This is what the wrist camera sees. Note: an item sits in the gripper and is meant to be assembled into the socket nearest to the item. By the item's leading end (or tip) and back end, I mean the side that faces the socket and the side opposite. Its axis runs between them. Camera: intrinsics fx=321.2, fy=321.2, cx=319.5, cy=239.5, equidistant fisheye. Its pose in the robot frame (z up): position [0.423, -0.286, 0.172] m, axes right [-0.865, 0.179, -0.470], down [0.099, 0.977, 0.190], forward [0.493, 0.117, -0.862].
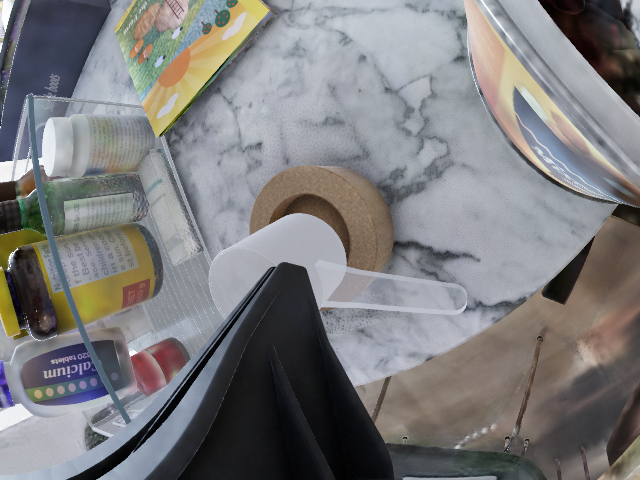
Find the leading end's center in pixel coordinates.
(307, 253)
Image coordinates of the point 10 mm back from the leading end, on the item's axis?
(297, 261)
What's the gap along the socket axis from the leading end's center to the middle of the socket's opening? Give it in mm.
5.4 mm
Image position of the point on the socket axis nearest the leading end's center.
(300, 243)
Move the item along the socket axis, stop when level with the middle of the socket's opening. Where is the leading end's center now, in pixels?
(312, 251)
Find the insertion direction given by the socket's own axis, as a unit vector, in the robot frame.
[0.00, 0.00, -1.00]
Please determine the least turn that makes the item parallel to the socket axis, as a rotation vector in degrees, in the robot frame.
[10, 0, 0]
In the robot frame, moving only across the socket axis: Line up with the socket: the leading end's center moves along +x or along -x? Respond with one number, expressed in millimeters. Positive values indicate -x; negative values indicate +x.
-3.0
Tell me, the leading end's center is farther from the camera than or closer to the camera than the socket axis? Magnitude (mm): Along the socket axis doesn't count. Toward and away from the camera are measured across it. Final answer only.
1.5 mm closer
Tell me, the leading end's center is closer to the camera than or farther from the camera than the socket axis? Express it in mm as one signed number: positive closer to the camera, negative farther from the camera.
1.5
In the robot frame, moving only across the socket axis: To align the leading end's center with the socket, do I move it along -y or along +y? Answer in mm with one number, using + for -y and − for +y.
5.9
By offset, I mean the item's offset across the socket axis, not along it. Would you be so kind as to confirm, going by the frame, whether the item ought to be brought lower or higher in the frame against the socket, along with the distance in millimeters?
Higher, 6.5 mm
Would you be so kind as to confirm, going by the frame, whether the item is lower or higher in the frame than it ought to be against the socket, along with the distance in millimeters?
Lower, 6.5 mm
